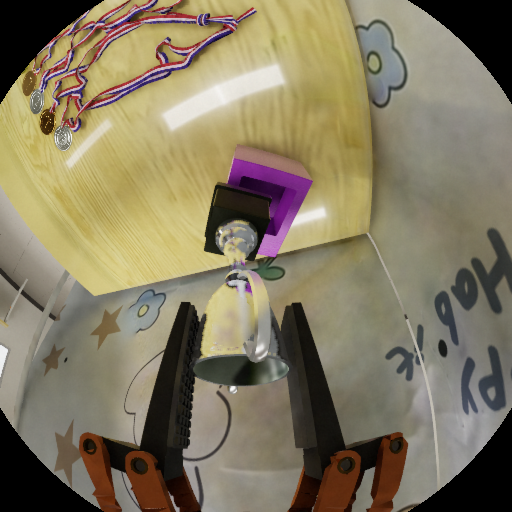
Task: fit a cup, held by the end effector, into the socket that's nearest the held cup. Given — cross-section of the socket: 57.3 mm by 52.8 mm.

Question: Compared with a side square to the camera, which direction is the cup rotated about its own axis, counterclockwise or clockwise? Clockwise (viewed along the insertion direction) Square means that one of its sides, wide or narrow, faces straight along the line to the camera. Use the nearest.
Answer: Clockwise
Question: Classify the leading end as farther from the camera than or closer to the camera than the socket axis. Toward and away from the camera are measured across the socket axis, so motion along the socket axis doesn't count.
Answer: Closer
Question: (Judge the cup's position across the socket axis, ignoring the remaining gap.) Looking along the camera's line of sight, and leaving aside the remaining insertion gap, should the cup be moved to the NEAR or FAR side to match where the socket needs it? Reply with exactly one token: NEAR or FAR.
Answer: FAR
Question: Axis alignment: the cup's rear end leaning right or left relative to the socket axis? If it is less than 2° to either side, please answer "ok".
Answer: ok
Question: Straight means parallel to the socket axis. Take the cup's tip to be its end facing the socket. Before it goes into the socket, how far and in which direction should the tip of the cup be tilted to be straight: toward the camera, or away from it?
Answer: 6° toward the camera
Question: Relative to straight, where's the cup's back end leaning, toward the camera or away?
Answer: It's leaning toward the camera.
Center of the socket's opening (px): (261, 208)
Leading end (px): (236, 214)
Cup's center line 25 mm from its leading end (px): (235, 229)
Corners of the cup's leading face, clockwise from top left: (216, 181), (271, 195), (253, 243), (205, 232)
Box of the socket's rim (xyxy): [227, 175, 297, 236]
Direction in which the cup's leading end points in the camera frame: [-0.05, -0.63, 0.78]
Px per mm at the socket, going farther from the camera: 0.9
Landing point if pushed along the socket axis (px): (237, 204)
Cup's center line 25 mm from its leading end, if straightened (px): (235, 232)
